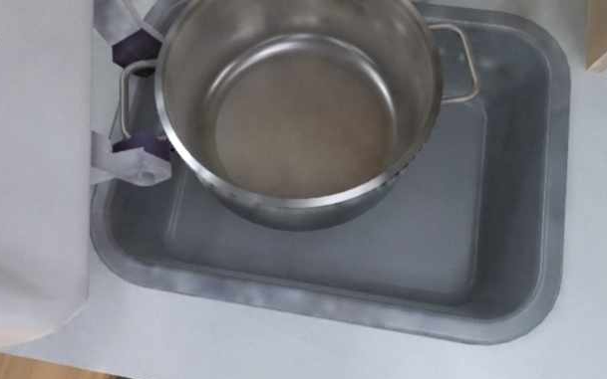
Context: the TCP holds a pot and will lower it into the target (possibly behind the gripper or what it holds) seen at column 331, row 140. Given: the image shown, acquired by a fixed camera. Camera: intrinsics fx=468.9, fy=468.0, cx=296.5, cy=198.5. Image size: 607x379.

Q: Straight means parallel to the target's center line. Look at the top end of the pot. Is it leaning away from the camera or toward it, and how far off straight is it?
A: Away from the camera, 5 degrees

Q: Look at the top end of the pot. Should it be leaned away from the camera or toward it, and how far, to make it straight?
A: Toward the camera, 5 degrees

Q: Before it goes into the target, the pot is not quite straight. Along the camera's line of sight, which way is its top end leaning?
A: Away from the camera

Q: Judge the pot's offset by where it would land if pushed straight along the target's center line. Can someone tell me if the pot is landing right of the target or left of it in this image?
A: It's landing left of it.

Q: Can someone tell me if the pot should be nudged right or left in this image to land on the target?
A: It should be nudged right.

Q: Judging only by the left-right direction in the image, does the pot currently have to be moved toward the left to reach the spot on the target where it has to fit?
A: No

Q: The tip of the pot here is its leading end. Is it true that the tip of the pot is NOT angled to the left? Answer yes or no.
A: no

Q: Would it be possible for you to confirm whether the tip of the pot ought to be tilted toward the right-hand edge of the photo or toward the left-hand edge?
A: It ought to be tilted toward the right-hand edge.

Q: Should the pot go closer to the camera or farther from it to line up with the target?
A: Closer

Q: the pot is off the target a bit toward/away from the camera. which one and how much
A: away, 5.3 mm

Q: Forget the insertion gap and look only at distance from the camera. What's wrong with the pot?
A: Too far from the camera.
